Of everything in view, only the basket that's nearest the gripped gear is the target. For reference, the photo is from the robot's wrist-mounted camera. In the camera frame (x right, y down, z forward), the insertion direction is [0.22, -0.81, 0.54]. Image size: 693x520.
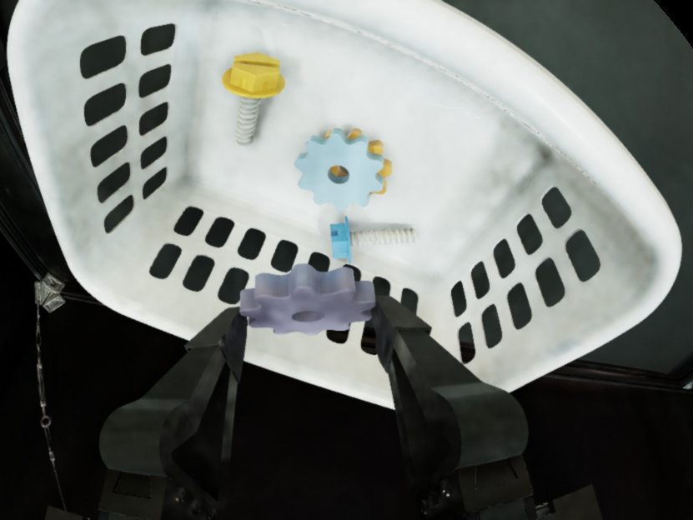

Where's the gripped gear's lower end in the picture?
(307, 295)
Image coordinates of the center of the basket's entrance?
(315, 259)
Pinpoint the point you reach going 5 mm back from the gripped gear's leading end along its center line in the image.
(308, 306)
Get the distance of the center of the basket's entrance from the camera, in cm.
13.0 cm
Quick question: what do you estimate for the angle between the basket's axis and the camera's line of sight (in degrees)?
47
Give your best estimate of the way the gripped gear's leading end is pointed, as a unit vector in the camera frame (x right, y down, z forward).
[-0.04, -0.94, 0.33]
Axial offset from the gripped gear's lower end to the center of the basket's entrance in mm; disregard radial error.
10 mm
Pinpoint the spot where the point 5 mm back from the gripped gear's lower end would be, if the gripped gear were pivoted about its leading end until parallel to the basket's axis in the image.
(304, 305)
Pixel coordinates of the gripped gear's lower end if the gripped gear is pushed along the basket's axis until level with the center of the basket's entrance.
(312, 277)
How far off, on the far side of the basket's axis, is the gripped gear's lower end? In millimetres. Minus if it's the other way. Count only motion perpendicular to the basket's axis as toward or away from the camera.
11
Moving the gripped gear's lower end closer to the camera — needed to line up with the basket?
yes
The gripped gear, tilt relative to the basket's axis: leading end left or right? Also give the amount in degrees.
17° left
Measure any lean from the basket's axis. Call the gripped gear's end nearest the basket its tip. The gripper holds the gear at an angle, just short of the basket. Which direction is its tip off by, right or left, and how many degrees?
Left, 17 degrees
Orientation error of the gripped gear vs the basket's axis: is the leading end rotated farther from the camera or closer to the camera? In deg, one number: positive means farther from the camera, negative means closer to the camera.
-12
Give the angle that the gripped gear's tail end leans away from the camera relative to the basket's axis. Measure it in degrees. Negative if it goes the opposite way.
12
